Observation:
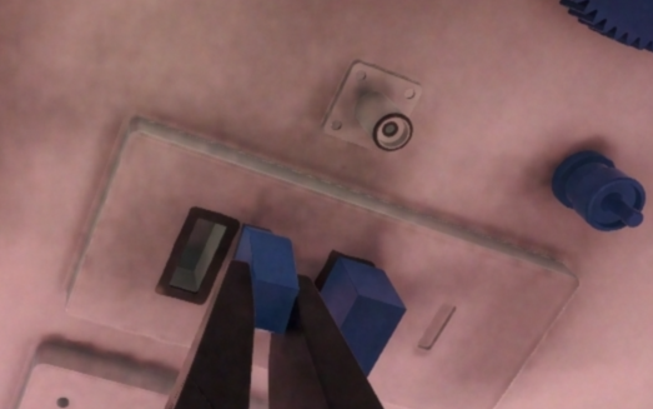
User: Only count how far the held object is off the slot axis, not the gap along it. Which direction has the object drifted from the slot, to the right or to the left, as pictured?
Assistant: It has drifted to the right.

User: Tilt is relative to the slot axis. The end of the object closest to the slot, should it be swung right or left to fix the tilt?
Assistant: It should be swung right.

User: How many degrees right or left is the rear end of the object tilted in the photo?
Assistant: 5° right.

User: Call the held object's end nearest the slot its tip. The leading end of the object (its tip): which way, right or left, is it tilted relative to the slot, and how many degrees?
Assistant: Left, 5°

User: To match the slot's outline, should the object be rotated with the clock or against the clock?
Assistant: with

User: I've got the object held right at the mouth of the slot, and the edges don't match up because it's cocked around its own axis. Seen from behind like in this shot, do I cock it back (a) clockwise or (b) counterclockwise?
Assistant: a

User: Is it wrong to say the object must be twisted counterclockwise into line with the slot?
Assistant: Yes

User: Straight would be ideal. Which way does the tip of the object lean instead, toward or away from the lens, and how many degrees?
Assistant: Away from the lens, 11°

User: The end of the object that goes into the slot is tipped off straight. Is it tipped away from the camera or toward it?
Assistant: away
